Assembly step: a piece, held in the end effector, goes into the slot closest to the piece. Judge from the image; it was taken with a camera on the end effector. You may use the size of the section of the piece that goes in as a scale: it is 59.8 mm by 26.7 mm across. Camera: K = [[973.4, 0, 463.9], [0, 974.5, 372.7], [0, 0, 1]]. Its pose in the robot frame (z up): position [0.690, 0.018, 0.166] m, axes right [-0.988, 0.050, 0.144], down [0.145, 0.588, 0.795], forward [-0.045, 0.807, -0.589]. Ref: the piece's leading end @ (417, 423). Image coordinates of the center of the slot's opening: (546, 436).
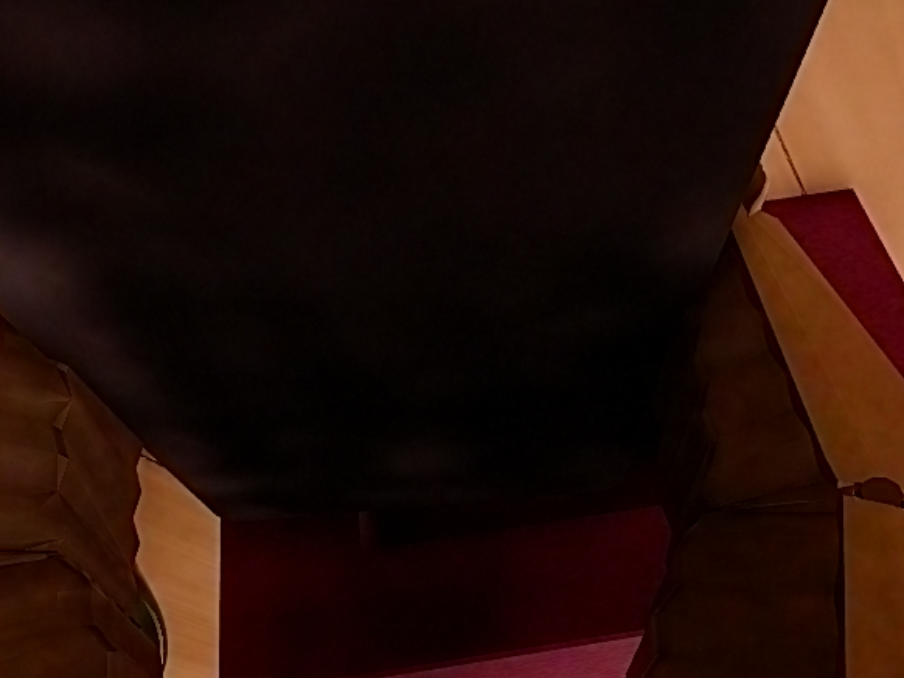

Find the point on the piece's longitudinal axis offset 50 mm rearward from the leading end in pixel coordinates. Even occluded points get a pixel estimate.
(377, 246)
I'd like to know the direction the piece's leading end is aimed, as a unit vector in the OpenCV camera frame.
[0.04, 0.42, 0.91]
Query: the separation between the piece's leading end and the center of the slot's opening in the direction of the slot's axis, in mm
15.5 mm
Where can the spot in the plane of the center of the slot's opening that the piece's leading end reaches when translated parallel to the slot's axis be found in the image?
(427, 475)
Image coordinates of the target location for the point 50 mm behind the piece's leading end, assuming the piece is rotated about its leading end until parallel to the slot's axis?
(372, 174)
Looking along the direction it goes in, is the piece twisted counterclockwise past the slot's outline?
No.
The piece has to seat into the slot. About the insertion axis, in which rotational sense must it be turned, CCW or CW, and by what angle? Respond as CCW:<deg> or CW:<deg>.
CCW:4
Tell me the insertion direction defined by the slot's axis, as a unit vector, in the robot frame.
[-0.01, 1.00, 0.00]
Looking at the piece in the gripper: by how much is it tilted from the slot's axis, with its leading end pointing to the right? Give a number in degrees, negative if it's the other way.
0
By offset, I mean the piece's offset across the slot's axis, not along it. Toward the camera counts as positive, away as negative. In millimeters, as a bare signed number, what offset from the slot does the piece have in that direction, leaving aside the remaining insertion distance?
5.6
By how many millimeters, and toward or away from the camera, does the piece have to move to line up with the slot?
5.6 mm away from the camera.
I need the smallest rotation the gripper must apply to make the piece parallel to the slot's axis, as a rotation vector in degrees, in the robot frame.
[11, 0, -1]
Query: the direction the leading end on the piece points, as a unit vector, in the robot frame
[-0.02, 0.98, -0.20]
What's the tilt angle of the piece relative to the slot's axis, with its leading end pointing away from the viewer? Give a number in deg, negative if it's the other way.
11
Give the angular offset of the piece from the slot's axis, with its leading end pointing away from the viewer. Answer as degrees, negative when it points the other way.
11
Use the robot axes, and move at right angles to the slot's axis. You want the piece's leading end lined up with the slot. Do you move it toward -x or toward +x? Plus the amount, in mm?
-x, 20.5 mm
